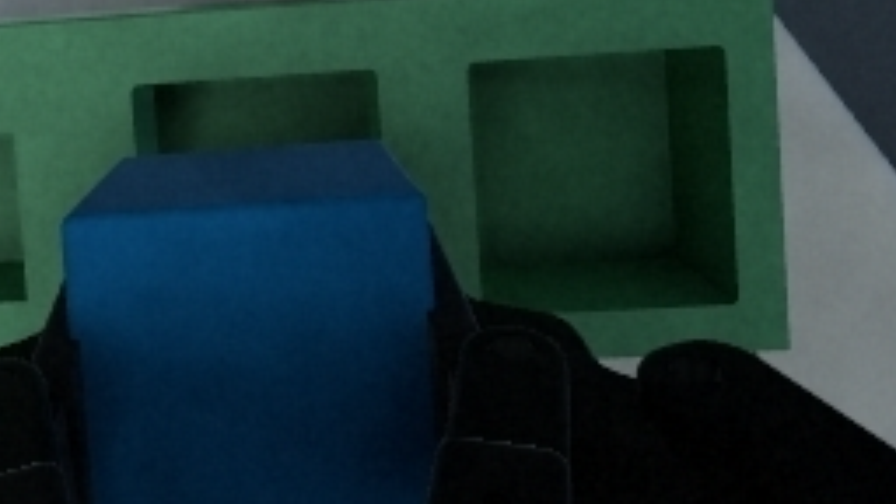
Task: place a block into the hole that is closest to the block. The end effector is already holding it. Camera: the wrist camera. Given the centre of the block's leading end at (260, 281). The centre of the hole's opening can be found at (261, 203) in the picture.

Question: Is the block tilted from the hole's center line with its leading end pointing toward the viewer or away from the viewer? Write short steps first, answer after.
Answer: If it were straight, the block would be seen about 19° from end-on
It's seen about 17° from end-on
Its back end leans 19 - 17 = 2° toward the viewer, so its leading end points away from the viewer
=> away
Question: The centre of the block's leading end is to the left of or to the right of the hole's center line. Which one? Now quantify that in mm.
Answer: 1.3 mm right
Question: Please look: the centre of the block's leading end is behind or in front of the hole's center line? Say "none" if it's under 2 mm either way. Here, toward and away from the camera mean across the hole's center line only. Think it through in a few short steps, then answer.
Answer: Leading end at (260, 281), hole at (261, 203)
Gap along the axis ≈ 16.0 mm
Pushed straight in, it lands at (262, 255)
Its miss has a component of 52.2 px away from the viewer
Scale that way ≈ 4.89 px/mm
Offset = 52.2 / 4.89 = 10.7 mm
=> behind
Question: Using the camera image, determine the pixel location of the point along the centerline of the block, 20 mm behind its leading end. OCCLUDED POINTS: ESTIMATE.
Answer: (258, 318)
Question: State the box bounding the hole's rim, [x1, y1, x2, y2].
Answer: [130, 68, 394, 333]
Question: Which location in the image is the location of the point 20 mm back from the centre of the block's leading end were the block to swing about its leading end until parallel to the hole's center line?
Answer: (256, 322)
